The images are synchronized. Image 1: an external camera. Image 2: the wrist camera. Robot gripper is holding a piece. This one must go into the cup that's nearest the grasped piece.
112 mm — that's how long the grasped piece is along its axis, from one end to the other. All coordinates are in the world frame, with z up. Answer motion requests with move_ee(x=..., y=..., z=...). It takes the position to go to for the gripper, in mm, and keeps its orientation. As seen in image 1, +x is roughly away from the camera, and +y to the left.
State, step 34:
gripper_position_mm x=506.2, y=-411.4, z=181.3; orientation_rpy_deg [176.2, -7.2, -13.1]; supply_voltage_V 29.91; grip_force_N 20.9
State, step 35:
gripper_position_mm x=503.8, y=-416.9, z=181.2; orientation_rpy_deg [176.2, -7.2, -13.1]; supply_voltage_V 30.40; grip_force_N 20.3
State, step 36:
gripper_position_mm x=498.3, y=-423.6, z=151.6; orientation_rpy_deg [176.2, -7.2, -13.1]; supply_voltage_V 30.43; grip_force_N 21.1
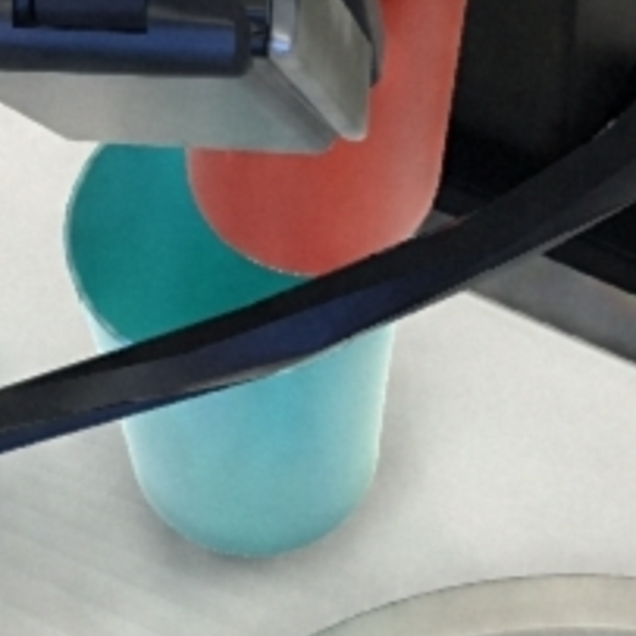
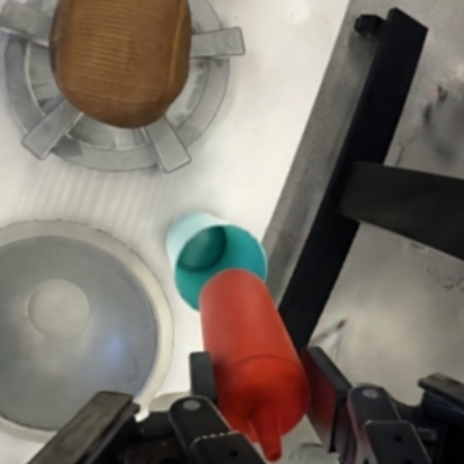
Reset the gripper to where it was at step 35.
move_ee(x=503.8, y=-416.9, z=181.2)

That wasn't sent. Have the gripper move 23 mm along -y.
move_ee(x=498.3, y=-446.6, z=151.6)
